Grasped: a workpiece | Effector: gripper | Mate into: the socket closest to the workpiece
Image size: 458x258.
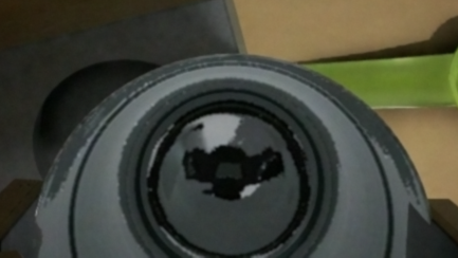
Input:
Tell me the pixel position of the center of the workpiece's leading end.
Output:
(229, 180)
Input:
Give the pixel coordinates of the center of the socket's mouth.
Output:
(129, 149)
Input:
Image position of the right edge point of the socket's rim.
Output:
(225, 161)
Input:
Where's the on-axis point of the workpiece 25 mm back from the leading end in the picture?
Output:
(229, 193)
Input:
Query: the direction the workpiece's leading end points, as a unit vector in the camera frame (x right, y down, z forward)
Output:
[-0.01, 0.01, 1.00]
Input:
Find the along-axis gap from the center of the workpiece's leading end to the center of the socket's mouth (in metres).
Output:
0.020
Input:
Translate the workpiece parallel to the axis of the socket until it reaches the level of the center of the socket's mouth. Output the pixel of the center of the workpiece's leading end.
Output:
(229, 147)
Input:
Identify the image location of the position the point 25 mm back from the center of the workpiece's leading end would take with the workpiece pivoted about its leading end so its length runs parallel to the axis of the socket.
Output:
(228, 229)
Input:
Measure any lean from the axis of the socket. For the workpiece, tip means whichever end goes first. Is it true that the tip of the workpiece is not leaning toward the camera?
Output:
Yes
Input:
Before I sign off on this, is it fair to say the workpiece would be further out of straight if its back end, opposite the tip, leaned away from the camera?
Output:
No
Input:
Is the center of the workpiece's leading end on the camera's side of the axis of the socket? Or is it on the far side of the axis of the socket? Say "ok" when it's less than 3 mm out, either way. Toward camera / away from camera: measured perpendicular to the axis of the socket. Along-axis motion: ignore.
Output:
Camera's side
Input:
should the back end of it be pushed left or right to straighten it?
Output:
right
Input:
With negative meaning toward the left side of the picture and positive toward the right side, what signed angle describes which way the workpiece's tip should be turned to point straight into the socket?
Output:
-2°
